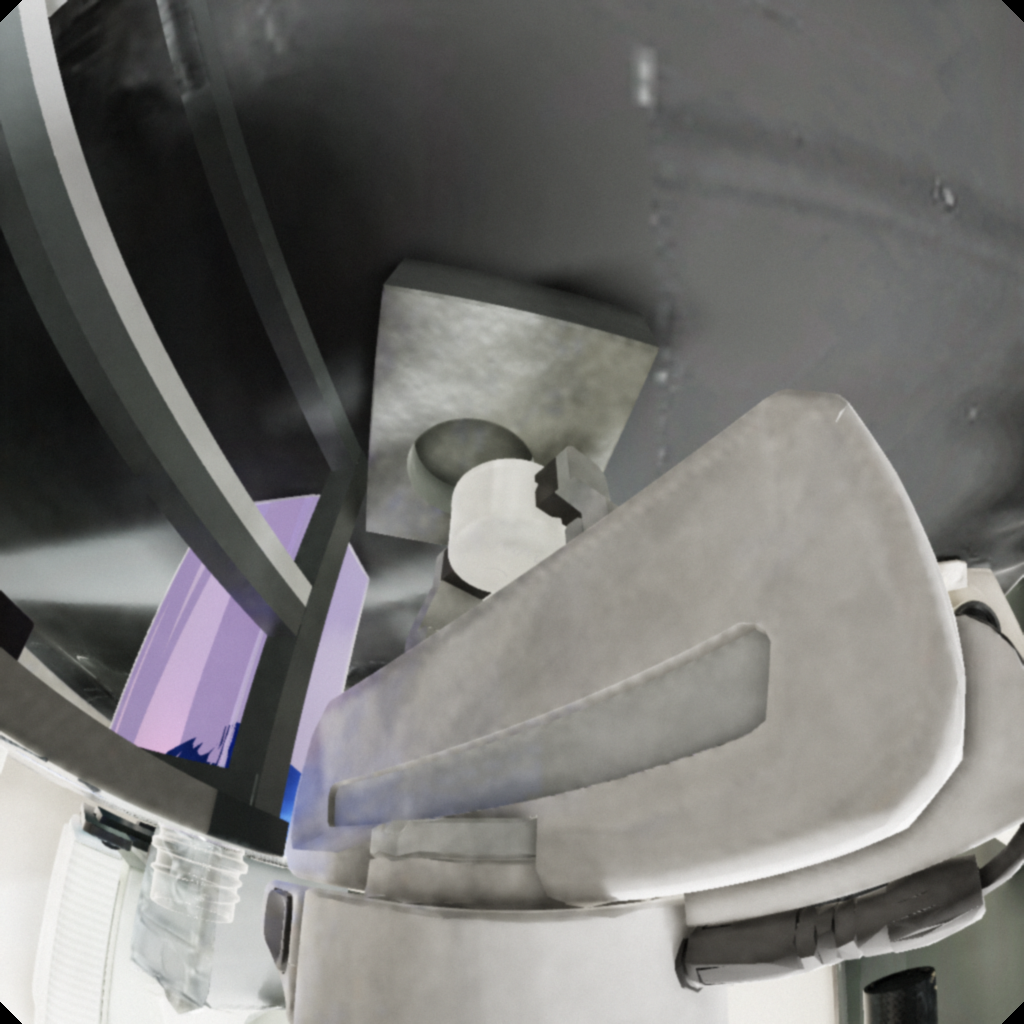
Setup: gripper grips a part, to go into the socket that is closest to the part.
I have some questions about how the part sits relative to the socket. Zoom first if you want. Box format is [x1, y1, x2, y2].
[340, 320, 650, 630]
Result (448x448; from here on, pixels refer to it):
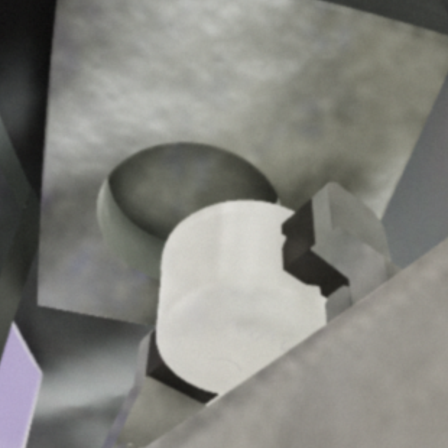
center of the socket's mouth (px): (188,219)
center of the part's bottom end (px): (246,265)
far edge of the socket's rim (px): (186,285)
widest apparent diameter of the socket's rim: 186 px
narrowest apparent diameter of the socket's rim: 142 px
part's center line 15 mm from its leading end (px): (245,311)
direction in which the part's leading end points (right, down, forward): [0.01, -0.70, 0.71]
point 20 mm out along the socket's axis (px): (181,278)
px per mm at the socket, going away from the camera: 3.2
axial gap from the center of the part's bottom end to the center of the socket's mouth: 6.6 mm
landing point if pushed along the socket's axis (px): (246,247)
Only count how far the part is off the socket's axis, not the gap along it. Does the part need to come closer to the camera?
Yes.
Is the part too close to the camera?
No.
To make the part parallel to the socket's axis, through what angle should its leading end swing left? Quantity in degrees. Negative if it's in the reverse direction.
-0.4
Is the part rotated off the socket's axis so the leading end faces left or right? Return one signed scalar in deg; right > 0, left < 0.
-0.4
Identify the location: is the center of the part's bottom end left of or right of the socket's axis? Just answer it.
right
